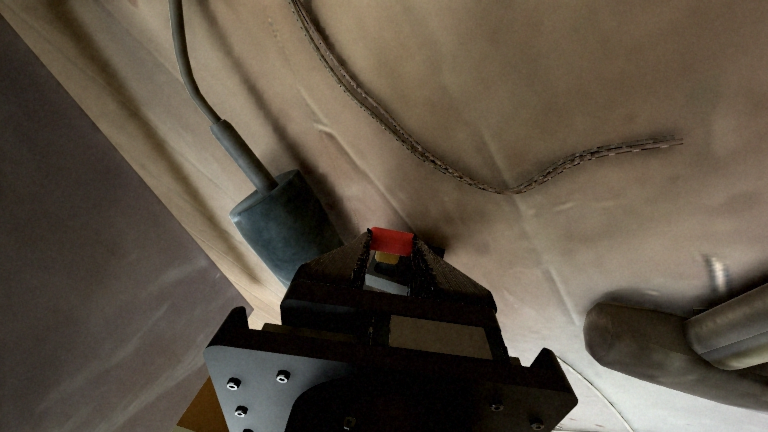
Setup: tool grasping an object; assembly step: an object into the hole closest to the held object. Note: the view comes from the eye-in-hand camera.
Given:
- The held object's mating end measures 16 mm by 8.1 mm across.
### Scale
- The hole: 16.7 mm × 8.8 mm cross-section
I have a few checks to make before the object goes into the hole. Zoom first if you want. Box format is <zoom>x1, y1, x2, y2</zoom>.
<zoom>330, 180, 430, 280</zoom>
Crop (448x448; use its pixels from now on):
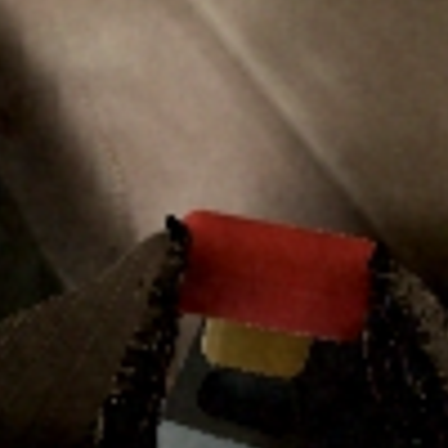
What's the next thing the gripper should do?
Swing the object's tail end 6° left and 5° away from the camera, pivoting on its leading end. Turn it 12° clockwise, as seen from its tail end. Shift the object 2.0 mm toward the camera. Then slide it straight in.
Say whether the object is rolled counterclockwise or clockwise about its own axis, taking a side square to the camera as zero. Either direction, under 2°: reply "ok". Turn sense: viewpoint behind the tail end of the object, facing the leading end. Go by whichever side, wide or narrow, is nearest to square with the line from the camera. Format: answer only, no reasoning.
Counterclockwise
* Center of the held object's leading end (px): (253, 355)
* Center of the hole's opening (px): (249, 401)
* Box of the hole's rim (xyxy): [196, 369, 301, 435]
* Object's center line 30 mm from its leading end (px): (278, 251)
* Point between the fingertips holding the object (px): (271, 277)
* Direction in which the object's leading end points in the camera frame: [-0.11, 0.59, 0.80]
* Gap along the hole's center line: 10.6 mm
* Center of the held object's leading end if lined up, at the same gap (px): (250, 366)
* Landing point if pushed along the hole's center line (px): (252, 391)
